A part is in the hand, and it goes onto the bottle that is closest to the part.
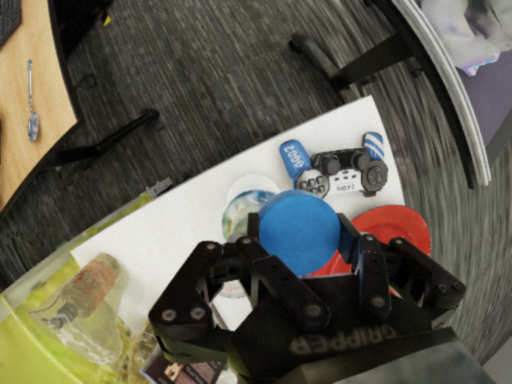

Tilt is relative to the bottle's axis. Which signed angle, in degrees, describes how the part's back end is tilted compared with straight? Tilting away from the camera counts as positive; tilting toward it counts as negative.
-5°
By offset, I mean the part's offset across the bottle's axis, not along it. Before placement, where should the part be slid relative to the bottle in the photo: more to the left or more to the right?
It should be slid more to the left.
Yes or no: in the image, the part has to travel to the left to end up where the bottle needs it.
Yes
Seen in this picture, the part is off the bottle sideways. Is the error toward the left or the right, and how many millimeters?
Toward the right, 28.6 mm
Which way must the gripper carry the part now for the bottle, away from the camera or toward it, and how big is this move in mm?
Away from the camera, 8.3 mm.
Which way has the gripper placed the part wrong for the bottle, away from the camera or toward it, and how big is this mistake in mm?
Toward the camera, 8.3 mm.
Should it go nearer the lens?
No
